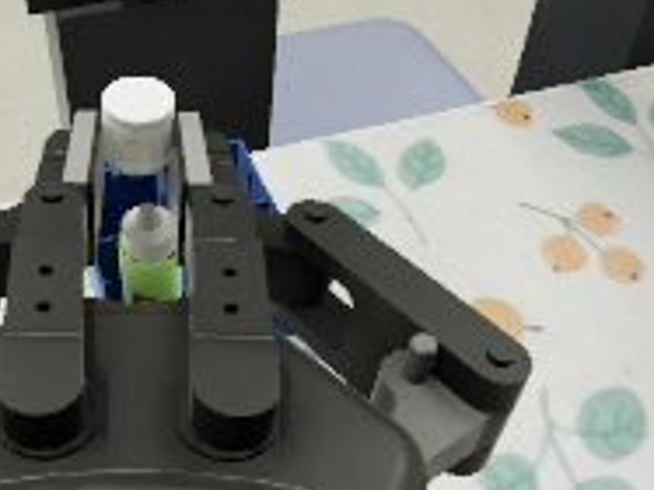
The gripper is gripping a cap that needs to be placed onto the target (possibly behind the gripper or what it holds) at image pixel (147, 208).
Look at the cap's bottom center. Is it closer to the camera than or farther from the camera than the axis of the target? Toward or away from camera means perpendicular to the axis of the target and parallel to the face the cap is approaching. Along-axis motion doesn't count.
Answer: Farther

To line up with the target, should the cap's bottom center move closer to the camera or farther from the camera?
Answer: Closer

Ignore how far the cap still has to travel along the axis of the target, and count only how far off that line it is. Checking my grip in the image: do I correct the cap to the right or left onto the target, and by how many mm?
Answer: Right, 1.6 mm

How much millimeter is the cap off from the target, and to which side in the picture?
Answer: 1.6 mm to the left

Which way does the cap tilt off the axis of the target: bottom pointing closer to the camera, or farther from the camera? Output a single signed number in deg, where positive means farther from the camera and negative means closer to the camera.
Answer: 1.5

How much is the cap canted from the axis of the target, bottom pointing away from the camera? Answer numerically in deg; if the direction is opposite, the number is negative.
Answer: 1.5

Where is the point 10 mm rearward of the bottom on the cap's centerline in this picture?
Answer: (138, 123)

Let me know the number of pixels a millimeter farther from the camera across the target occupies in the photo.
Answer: 2.7

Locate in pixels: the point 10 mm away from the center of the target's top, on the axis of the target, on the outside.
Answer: (145, 181)

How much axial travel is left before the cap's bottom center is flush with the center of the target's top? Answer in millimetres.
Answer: 16.0 mm

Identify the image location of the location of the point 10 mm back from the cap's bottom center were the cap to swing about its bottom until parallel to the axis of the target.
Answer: (135, 122)

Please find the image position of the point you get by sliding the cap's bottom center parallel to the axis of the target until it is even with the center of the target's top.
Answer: (140, 195)
